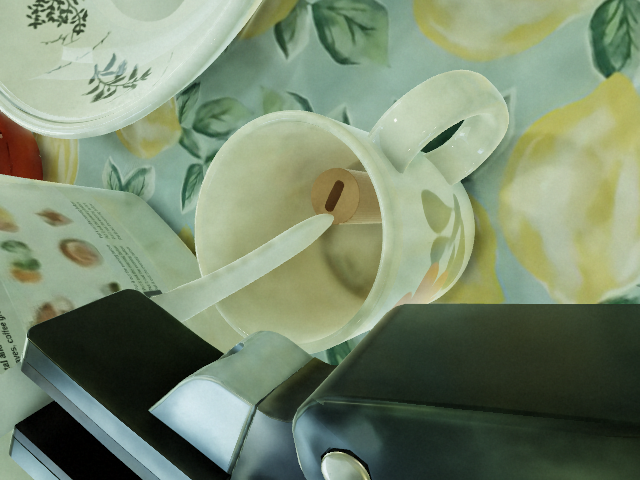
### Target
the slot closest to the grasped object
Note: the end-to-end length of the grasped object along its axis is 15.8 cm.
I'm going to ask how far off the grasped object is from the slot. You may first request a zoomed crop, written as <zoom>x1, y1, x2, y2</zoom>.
<zoom>260, 150, 390, 280</zoom>
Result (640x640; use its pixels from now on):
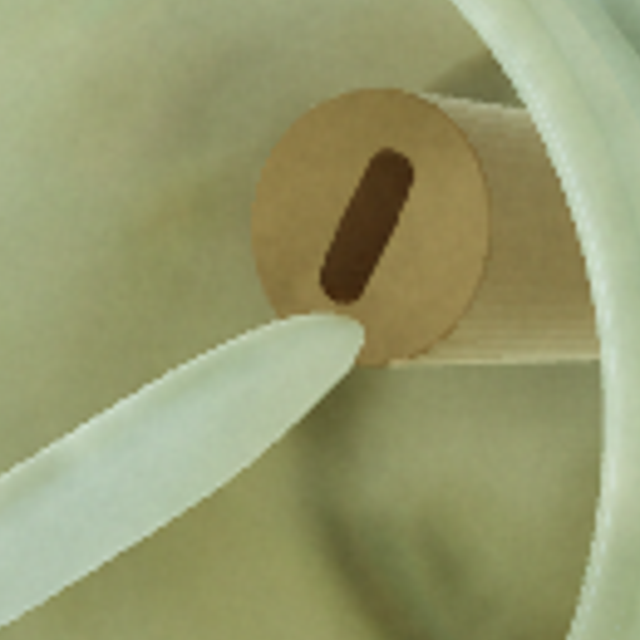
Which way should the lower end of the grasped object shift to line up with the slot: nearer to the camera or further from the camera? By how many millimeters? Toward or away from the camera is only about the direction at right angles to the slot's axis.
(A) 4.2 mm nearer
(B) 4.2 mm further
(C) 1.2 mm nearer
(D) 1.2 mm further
B
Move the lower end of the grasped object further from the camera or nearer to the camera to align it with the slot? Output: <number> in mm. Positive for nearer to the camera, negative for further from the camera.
-4.2
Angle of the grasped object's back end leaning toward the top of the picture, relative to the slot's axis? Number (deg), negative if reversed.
-11.8
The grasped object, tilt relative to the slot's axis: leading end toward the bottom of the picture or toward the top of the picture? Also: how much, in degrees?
11.8 deg up
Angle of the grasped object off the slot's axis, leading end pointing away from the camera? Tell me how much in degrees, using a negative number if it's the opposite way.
8.5
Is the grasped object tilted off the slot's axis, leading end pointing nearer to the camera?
No
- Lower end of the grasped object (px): (353, 338)
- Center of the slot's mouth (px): (366, 227)
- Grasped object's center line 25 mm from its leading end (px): (221, 414)
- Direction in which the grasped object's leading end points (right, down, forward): [0.39, -0.26, 0.88]
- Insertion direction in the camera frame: [0.53, -0.04, 0.85]
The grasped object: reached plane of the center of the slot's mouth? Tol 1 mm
No
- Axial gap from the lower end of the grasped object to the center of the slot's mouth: 8.7 mm
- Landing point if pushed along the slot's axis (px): (406, 337)
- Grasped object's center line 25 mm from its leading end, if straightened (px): (174, 340)
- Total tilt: 14.5 deg
